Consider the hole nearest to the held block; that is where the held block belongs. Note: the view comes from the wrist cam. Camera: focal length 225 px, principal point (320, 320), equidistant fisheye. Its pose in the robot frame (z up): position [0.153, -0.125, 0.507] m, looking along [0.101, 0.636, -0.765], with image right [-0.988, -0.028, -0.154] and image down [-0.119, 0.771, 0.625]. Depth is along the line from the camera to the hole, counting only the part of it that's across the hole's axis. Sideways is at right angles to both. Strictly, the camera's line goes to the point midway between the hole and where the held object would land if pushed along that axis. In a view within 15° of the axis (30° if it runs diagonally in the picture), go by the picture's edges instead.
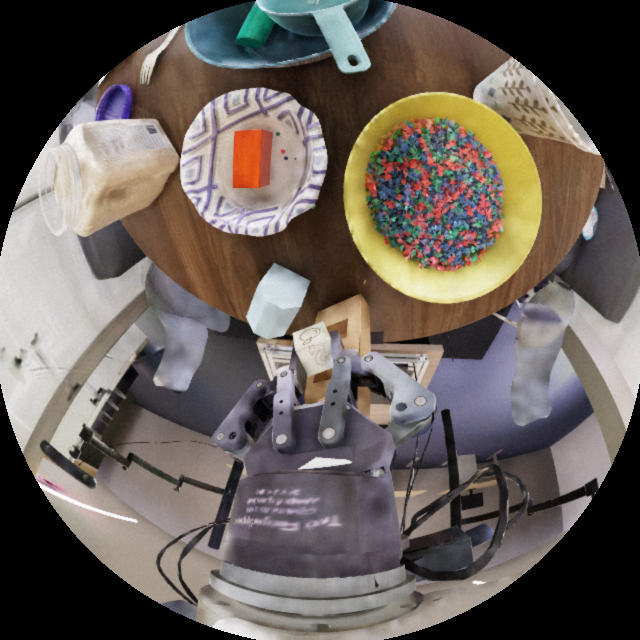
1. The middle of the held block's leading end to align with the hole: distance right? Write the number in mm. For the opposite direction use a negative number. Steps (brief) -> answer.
Leading end at (321, 361), hole at (329, 366)
Gap along the axis ≈ 11.7 mm
Pushed straight in, it lands at (328, 368)
Its miss has a component of 2.3 px left
Scale that way ≈ 1.07 px/mm
Offset = 2.3 / 1.07 = 2.1 mm
Answer: 2.1
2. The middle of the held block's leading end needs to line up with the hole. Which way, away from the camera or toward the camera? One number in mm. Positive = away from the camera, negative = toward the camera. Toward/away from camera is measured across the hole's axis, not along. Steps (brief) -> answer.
Leading end at (321, 361), hole at (329, 366)
Gap along the axis ≈ 11.7 mm
Pushed straight in, it lands at (328, 368)
Its miss has a component of 0.7 px toward the camera
Scale that way ≈ 0.67 px/mm
Offset = 0.7 / 0.67 = 1.0 mm
Answer: 1.0
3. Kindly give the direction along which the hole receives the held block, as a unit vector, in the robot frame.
[-0.57, 0.82, 0.00]
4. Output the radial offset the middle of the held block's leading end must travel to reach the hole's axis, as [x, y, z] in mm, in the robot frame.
[-0.9, -0.6, -2.2]
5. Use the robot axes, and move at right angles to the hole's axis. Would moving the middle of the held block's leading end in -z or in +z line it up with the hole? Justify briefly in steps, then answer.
Move right ≈ 2.2 mm, along [-0.65, -0.45, -0.61]
Move away from the camera ≈ 1.1 mm, along [0.50, 0.35, -0.79]
z: 2.2 × -0.61 + 1.1 × -0.79 = -2.2 mm
Answer: -z
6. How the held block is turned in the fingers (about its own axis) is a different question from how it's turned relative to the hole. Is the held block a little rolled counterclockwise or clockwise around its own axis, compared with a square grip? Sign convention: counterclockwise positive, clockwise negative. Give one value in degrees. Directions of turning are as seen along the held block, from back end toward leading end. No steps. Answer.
11
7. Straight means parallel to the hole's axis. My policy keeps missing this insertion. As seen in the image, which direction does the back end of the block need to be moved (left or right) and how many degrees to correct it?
Left, 15 degrees
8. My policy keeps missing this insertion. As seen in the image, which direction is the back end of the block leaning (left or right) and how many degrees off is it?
Right, 15 degrees
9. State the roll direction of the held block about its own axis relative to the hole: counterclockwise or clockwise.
Counterclockwise
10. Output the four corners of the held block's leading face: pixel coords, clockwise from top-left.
(304, 357), (333, 346), (340, 365), (308, 377)
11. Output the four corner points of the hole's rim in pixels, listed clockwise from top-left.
(318, 358), (345, 349), (342, 375), (312, 383)
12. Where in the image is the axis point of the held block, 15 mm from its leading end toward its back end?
(315, 348)
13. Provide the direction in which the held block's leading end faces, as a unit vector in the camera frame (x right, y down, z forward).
[0.32, 0.83, 0.46]
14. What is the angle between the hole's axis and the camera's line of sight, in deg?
52
